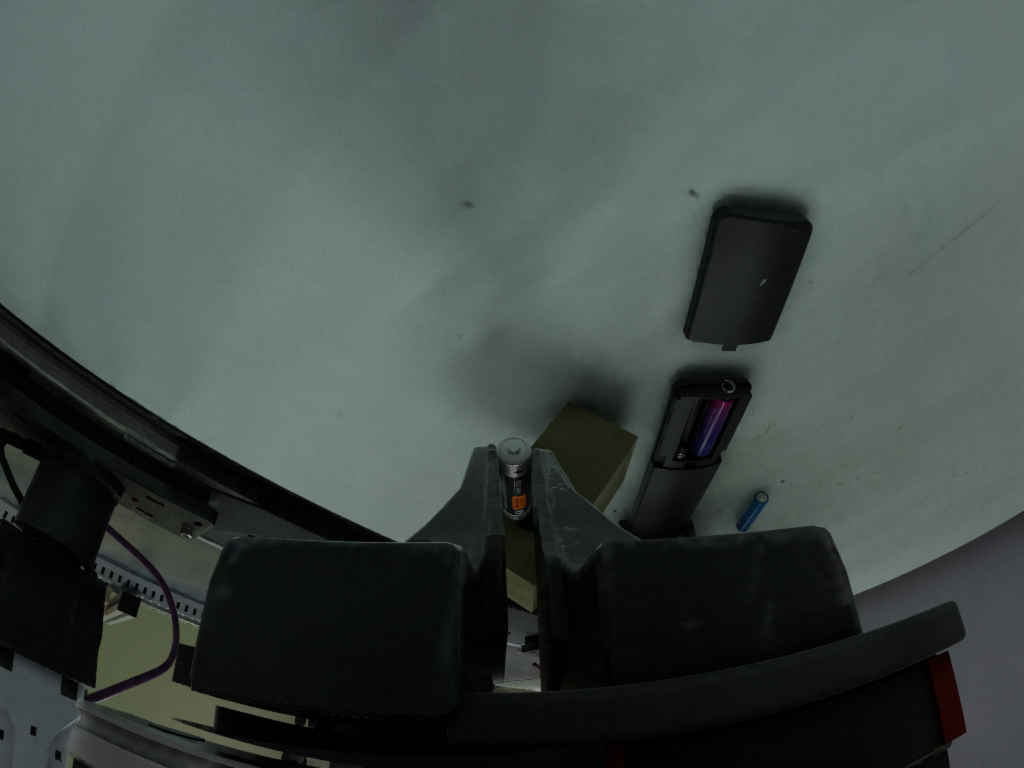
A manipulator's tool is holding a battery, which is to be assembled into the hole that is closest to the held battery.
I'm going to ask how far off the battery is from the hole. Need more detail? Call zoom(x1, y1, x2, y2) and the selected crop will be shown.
zoom(430, 430, 560, 560)
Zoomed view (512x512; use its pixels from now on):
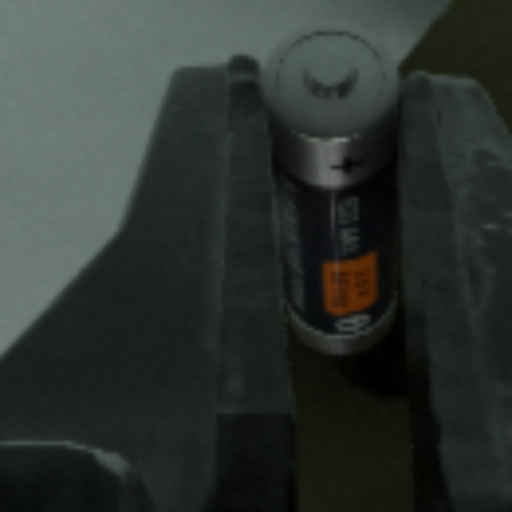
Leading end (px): [341, 307]
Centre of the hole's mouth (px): [394, 337]
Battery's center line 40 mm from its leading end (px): [331, 94]
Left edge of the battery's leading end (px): [286, 306]
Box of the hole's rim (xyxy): [328, 279, 461, 397]
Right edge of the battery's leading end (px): [396, 307]
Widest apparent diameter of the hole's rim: 133 px
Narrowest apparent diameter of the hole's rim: 117 px
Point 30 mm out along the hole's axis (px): [400, 175]
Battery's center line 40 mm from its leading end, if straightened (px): [337, 60]
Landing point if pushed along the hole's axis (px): [342, 340]
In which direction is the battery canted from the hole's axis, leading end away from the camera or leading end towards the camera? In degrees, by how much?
Away, 4°
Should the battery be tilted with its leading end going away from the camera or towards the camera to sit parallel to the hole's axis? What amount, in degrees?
Towards, 4°
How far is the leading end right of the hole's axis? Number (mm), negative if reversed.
-5.0
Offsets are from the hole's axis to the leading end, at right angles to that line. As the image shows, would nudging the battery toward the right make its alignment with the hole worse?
No
